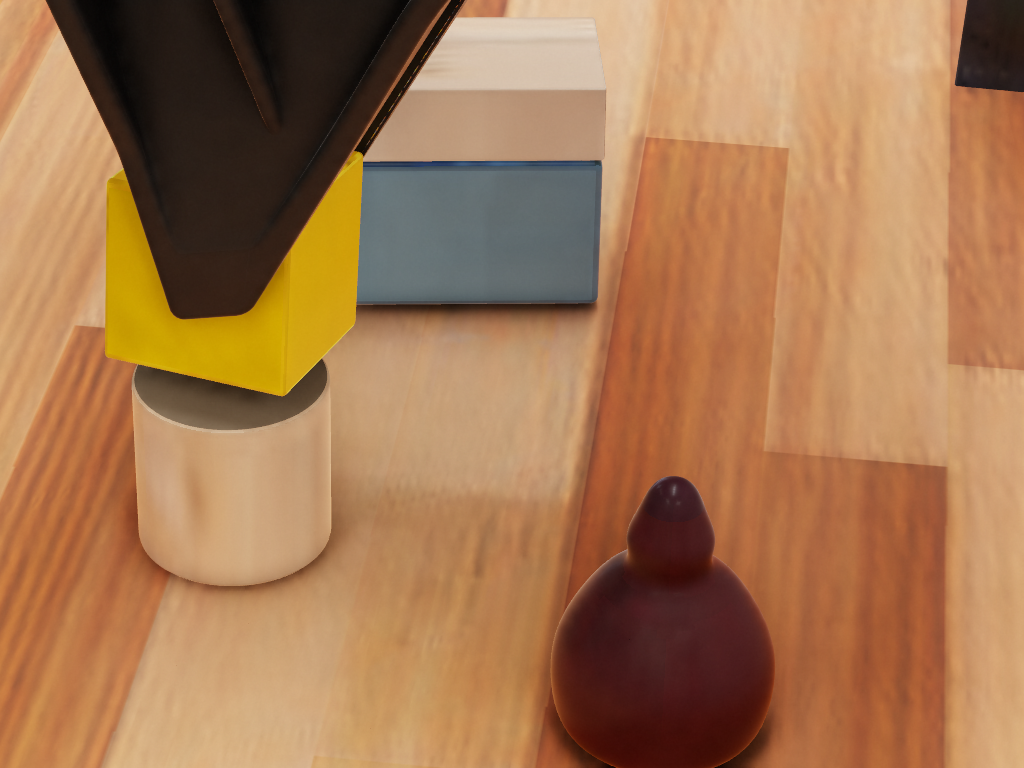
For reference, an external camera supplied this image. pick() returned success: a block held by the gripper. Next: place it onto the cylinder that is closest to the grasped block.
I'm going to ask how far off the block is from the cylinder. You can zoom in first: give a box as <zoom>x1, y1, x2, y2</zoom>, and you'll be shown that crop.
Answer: <zoom>50, 190, 410, 550</zoom>
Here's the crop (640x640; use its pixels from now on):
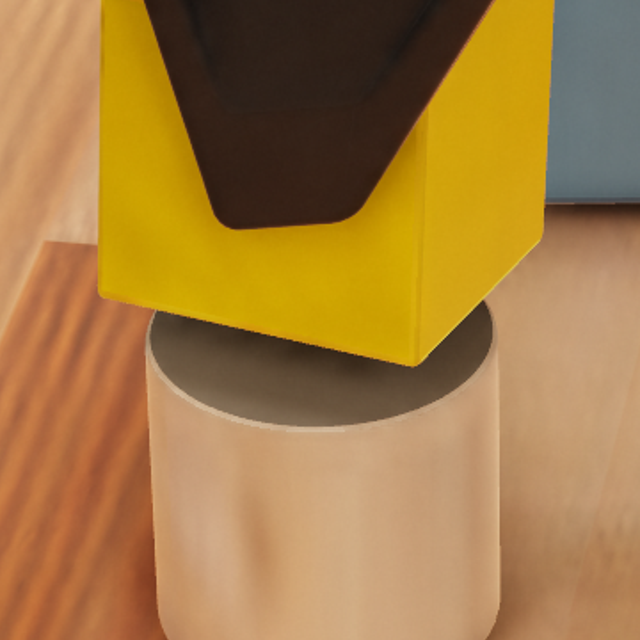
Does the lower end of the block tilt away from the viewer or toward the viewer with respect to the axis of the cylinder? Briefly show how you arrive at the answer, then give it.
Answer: If it were straight, the block would be seen about 58° from end-on
It's seen about 64° from end-on
Its top leans 64 - 58 = 6° away from the viewer, so its lower end points toward the viewer
So: toward
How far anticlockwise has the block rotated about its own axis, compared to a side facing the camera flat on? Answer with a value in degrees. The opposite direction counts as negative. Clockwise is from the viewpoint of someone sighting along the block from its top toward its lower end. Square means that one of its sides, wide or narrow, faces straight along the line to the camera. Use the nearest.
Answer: -24
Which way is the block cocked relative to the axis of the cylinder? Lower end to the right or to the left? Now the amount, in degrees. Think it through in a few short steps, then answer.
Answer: Lower end at [323, 269]
10 mm back along its center line: [326, 164]
If it were straight, that would be at [321, 170]
The difference has a component of 6.0 px to the right
At about 11.83 px/mm, that's 6.0 / 11.83 = 0.5 mm
Its top leans asin(0.5 / 10) = 3° that way, so its lower end points to the left
So: left, 3°
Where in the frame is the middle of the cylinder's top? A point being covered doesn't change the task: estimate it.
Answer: [321, 330]
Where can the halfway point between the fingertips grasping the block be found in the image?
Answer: [356, 144]
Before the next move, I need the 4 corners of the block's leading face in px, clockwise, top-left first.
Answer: [94, 300], [238, 173], [545, 239], [415, 373]
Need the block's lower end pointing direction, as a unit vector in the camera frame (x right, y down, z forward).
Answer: [-0.07, 0.89, 0.45]
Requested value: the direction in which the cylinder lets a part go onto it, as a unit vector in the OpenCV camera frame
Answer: [-0.02, 0.84, 0.55]
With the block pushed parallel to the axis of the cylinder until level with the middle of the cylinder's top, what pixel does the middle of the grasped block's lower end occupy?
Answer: [325, 333]
